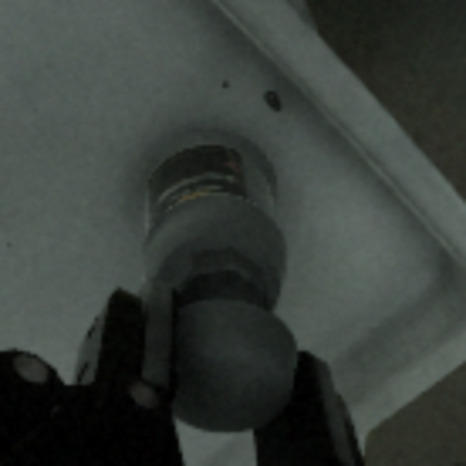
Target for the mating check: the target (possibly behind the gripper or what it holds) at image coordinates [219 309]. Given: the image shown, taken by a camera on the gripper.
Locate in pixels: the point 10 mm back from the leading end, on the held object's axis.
(221, 388)
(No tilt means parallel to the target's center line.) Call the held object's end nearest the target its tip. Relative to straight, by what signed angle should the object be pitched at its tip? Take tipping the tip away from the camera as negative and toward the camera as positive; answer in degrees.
-10°
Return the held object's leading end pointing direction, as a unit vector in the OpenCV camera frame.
[0.04, -0.70, 0.71]
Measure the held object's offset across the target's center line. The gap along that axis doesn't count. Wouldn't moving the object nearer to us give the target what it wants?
No
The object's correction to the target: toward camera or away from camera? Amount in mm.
Away from camera, 1.8 mm.
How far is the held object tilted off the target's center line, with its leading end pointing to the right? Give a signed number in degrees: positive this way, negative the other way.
8
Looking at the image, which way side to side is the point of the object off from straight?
Right
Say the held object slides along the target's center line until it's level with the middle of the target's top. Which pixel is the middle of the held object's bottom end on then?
(219, 302)
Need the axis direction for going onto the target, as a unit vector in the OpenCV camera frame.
[-0.09, -0.56, 0.82]
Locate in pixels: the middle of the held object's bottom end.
(224, 353)
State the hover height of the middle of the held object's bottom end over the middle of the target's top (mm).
20.4 mm
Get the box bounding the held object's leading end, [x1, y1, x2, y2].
[152, 299, 298, 401]
